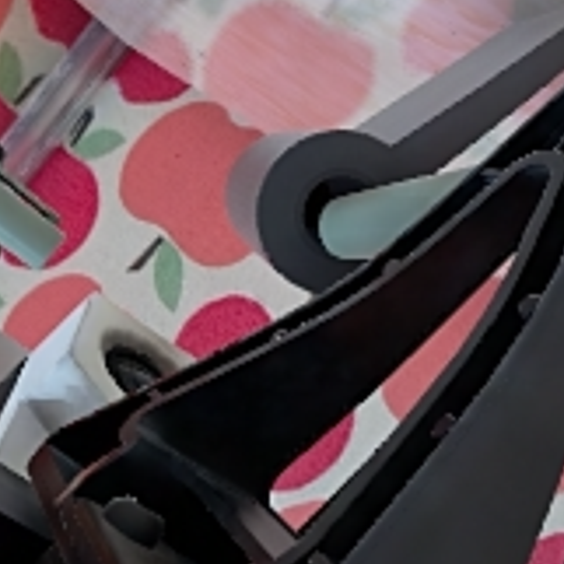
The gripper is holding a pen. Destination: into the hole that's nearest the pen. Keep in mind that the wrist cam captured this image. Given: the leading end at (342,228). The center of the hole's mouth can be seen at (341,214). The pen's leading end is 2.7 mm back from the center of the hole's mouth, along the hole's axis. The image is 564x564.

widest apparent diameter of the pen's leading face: 62 px
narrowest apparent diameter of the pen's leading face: 53 px
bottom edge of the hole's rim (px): (341,252)
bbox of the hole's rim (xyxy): [302, 175, 379, 252]
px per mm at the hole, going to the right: 6.2
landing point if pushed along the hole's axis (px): (338,227)
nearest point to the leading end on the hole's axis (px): (345,215)
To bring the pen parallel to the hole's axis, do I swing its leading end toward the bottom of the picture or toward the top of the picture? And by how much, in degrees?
up, 8 degrees
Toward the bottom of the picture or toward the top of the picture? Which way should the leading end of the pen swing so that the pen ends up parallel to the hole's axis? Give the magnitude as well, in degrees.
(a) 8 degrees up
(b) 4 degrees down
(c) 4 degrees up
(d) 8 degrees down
a
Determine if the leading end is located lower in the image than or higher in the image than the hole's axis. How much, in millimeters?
lower, 2 mm
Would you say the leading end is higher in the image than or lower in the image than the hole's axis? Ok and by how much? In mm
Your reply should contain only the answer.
lower, 2 mm
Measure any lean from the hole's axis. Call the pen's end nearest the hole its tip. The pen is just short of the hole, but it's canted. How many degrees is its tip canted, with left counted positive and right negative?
+21°
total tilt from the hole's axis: 22 degrees
